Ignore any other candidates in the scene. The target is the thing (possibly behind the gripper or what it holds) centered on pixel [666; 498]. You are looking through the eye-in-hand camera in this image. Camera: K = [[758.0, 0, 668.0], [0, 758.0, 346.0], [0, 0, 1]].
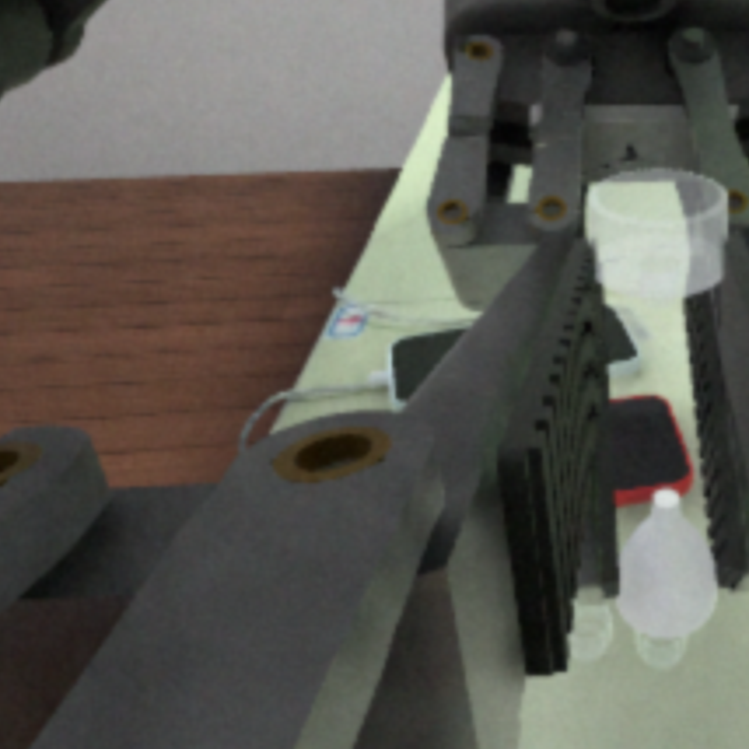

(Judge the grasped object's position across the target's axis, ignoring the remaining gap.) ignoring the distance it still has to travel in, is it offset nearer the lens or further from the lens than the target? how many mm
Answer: further from the lens, 4 mm

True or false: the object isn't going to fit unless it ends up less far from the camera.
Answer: True

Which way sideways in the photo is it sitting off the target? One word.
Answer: left
